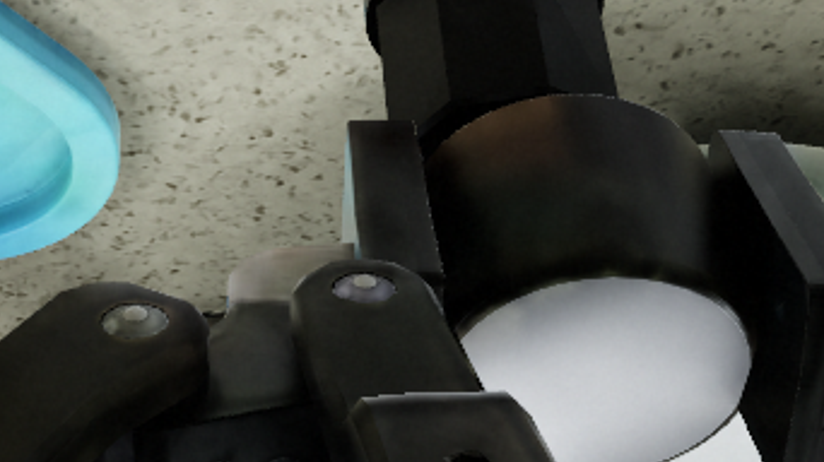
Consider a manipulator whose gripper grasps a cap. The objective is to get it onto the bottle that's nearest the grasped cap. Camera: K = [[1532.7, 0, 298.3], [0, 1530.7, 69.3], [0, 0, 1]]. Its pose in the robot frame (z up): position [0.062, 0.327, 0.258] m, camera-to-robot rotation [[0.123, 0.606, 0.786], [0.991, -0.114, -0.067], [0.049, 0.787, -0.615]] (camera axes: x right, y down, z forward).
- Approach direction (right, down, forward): [-0.05, -0.79, 0.61]
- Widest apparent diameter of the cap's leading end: 308 px
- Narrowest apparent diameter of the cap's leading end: 215 px
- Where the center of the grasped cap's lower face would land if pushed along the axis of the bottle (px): [546, 141]

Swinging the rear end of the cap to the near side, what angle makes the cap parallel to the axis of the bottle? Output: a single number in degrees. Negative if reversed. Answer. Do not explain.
-12.8

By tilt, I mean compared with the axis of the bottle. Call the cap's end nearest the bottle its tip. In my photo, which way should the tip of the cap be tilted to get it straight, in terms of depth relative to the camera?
Toward the camera

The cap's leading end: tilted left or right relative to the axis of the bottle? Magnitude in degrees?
0.2 degrees right
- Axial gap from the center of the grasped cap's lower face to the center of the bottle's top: 8.9 mm

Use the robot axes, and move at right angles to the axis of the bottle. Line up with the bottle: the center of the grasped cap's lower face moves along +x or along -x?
+x

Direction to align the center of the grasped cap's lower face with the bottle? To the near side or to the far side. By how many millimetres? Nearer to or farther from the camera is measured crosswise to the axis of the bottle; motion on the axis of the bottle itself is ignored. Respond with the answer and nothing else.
2.4 mm to the far side

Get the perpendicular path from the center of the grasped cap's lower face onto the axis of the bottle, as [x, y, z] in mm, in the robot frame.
[2.8, -4.3, 0.0]
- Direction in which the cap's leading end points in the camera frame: [0.00, -0.64, 0.77]
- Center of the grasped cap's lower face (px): [558, 207]
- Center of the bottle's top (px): [509, 159]

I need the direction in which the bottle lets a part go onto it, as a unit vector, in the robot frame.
[0.00, 0.00, -1.00]
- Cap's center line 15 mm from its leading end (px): [577, 309]
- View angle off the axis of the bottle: 56.3 degrees

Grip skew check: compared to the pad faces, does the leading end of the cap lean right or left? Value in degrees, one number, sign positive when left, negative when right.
+0.8
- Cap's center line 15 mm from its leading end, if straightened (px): [580, 327]

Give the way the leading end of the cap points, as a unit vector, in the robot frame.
[0.22, 0.02, -0.98]
